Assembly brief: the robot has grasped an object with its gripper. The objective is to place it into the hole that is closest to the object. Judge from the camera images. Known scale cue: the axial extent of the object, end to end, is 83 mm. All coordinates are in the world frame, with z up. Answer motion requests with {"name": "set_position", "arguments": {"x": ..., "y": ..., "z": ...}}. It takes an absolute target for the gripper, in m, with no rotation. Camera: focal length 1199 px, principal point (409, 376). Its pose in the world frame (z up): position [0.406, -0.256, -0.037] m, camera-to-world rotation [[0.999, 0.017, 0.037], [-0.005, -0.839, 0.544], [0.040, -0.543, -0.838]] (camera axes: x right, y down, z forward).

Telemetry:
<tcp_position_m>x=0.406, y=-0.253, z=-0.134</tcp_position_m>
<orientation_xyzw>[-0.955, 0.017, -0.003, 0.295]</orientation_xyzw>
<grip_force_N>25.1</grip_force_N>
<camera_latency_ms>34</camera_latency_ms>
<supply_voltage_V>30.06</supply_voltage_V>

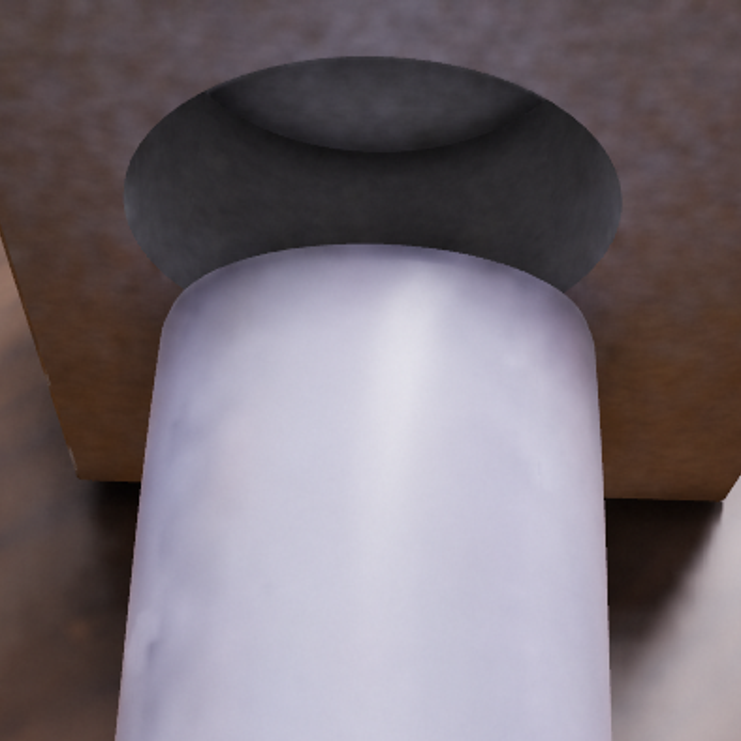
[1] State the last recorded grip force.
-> 25.1 N
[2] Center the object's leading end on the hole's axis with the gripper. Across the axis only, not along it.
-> {"name": "set_position", "arguments": {"x": 0.405, "y": -0.253, "z": -0.123}}
